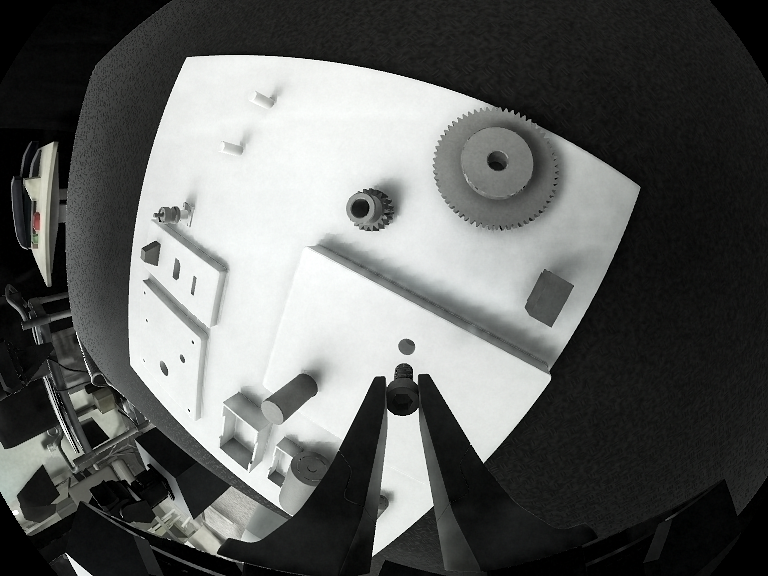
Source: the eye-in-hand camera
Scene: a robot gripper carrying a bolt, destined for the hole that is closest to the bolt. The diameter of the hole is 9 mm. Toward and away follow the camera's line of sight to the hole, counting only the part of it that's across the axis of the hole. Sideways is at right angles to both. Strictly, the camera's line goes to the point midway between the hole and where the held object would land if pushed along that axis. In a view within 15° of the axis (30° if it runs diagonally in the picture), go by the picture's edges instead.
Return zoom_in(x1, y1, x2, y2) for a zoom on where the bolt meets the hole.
zoom_in(360, 310, 460, 410)
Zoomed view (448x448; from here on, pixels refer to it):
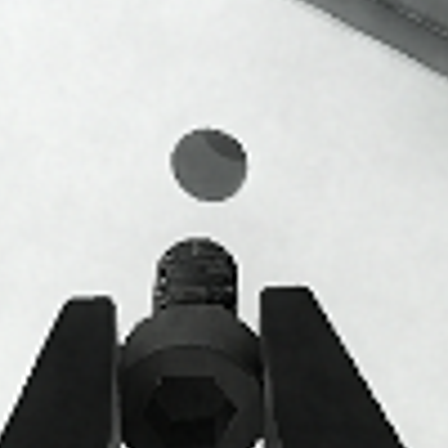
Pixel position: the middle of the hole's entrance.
[209, 165]
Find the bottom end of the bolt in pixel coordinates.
[196, 272]
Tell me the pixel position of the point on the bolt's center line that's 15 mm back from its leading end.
[193, 339]
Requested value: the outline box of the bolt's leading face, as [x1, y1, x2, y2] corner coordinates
[155, 235, 237, 309]
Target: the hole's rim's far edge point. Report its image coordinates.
[190, 195]
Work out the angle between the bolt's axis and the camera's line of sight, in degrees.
24
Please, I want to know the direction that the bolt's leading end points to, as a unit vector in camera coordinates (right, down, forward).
[0.08, -0.14, 0.99]
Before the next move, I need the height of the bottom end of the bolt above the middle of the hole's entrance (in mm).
22
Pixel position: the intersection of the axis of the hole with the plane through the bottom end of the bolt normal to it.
[156, 242]
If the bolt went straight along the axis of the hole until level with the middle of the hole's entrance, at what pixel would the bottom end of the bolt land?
[244, 191]
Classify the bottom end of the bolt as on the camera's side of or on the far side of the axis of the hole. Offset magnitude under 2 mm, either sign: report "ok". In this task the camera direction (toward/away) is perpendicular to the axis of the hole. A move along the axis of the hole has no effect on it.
ok
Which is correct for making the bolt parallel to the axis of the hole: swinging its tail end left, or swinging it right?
Left
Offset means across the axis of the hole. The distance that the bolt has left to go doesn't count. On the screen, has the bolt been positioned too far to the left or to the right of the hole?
It has been positioned too far to the right.
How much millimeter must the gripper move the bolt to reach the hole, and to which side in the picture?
5 mm to the left
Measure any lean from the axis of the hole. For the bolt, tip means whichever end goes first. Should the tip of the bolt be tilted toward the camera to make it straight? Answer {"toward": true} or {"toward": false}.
{"toward": true}
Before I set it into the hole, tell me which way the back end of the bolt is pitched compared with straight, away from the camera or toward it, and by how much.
Toward the camera by 8°
